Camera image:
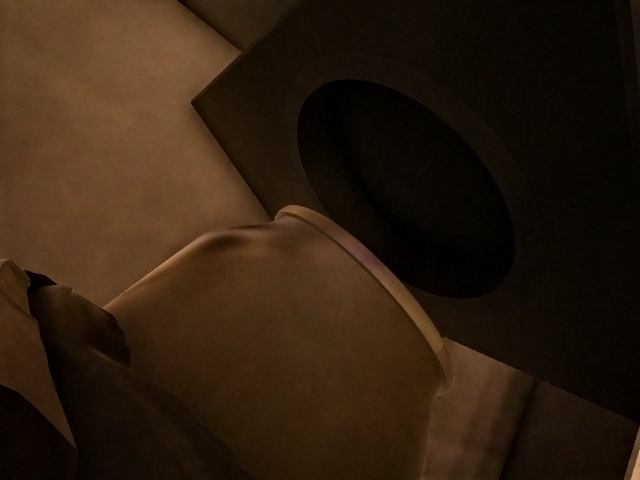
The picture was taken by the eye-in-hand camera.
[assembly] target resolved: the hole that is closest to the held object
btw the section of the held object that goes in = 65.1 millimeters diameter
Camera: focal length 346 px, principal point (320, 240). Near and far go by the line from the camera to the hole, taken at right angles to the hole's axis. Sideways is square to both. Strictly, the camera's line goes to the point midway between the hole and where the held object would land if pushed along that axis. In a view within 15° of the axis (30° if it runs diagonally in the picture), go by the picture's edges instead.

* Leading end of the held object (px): (357, 296)
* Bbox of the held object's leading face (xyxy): [282, 202, 456, 386]
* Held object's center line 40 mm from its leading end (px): (220, 425)
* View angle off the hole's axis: 59°
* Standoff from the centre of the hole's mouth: 0.025 m
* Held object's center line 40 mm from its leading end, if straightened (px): (224, 433)
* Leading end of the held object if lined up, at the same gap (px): (321, 265)

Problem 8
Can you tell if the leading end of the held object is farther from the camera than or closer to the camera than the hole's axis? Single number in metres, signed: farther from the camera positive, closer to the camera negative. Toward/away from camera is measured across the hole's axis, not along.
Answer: -0.003

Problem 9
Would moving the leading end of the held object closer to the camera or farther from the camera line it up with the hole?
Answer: Farther

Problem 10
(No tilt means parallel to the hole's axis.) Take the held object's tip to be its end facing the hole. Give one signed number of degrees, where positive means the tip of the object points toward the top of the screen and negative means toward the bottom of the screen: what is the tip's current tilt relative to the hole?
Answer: -2

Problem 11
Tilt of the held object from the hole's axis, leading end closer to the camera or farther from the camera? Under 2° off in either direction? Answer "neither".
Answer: Closer

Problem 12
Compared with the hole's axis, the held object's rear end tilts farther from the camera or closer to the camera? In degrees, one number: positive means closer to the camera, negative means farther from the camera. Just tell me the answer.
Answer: -2
